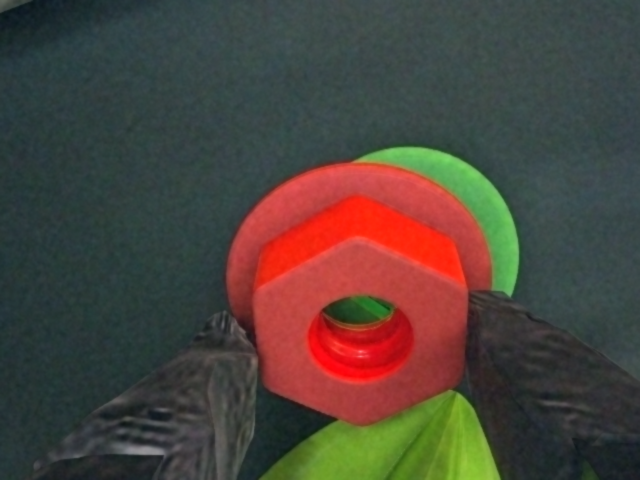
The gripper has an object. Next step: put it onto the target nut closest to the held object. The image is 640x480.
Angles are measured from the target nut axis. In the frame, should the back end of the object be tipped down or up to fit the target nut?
up
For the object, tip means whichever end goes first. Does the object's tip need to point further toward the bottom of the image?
Yes
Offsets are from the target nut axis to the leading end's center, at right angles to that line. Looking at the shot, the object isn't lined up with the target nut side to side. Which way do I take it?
Right
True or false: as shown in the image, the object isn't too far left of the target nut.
False
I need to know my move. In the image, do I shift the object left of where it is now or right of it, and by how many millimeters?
Right of it, 7.8 mm
